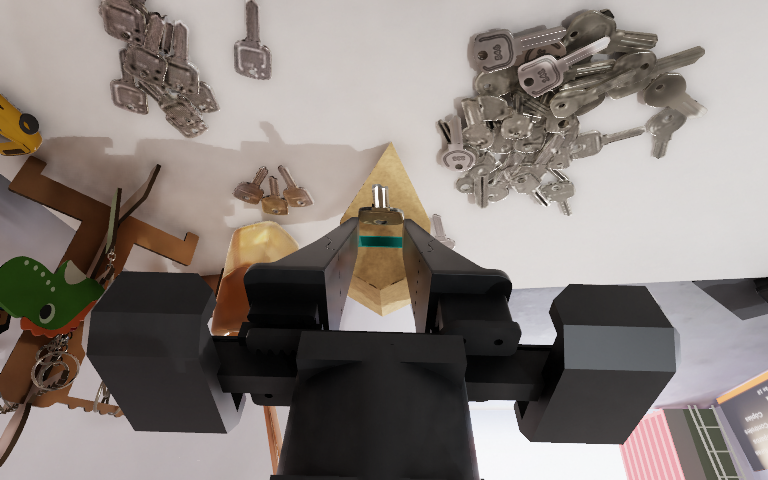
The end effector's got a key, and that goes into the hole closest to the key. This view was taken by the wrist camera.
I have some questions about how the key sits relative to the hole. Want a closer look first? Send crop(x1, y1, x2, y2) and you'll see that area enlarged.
crop(300, 130, 460, 290)
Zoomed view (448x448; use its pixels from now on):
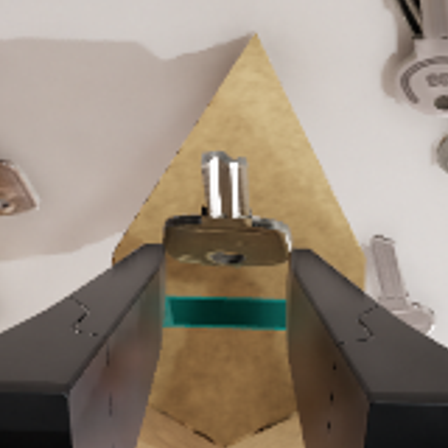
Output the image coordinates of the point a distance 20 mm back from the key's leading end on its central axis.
(225, 223)
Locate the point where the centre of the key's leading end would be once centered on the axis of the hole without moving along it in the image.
(229, 253)
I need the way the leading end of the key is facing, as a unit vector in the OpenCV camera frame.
[0.02, 0.31, 0.95]
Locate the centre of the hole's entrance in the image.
(233, 312)
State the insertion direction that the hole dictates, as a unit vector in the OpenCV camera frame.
[0.04, 0.56, 0.83]
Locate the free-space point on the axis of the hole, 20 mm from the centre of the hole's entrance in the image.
(229, 253)
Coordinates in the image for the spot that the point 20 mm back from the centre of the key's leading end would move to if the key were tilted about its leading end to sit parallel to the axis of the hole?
(223, 194)
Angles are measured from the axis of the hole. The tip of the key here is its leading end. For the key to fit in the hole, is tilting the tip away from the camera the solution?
No
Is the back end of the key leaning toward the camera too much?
Yes
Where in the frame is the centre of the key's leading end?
(228, 263)
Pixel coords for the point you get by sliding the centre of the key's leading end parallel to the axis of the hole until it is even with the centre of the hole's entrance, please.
(233, 321)
